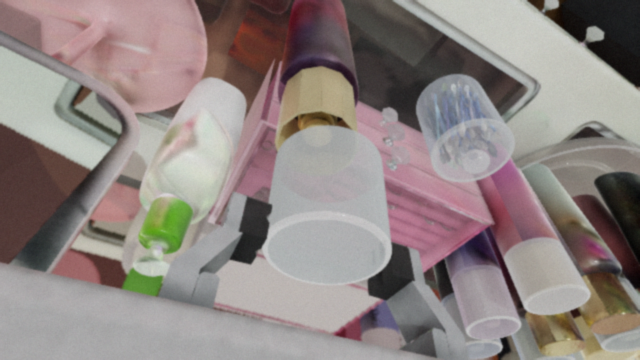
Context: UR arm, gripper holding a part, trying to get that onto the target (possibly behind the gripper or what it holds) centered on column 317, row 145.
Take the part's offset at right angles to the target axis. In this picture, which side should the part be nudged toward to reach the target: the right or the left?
It should be nudged toward the left.

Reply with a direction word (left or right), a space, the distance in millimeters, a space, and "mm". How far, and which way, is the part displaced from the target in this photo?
right 5 mm

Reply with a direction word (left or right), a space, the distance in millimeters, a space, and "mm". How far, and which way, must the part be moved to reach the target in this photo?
left 5 mm

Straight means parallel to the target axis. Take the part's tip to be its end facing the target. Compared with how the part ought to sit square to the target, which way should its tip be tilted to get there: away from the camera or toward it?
Away from the camera

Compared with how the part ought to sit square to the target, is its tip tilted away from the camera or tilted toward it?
Toward it

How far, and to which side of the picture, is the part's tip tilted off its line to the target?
2° to the right

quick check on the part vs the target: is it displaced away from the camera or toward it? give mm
toward the camera, 3 mm

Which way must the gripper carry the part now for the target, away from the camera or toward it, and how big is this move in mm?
Away from the camera, 3 mm.
